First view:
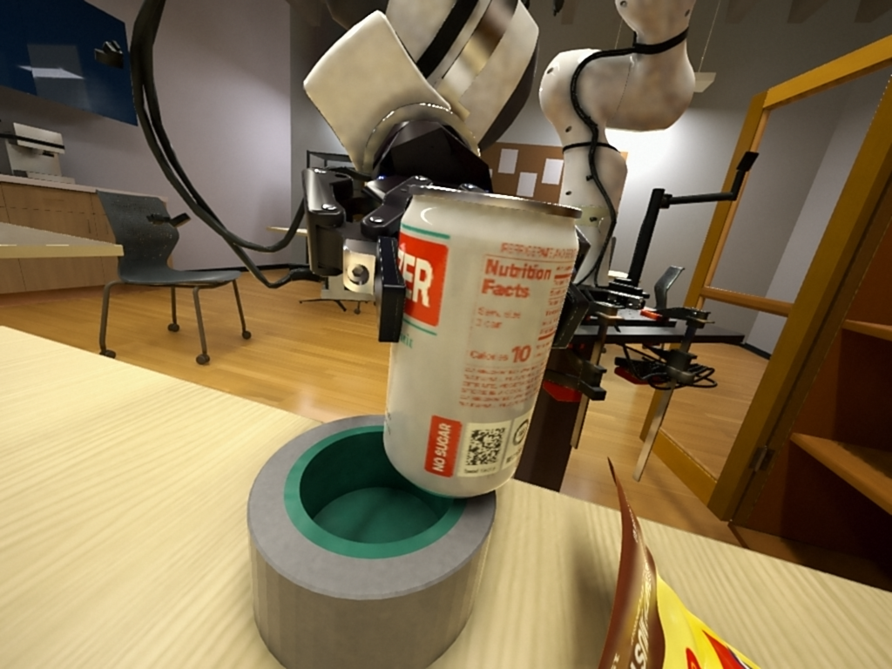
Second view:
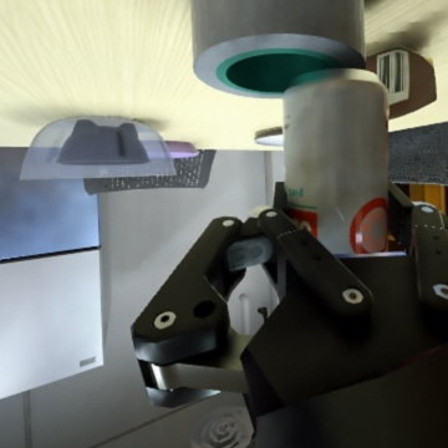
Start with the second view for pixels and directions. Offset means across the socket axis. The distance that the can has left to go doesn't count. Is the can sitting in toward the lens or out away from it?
in
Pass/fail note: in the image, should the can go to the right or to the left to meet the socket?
To the left
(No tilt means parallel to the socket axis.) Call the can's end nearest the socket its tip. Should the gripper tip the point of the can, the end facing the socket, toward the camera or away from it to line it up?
Away from it
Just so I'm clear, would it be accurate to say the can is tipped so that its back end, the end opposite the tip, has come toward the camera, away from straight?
No
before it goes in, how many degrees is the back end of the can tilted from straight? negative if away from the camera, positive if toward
-4.4°
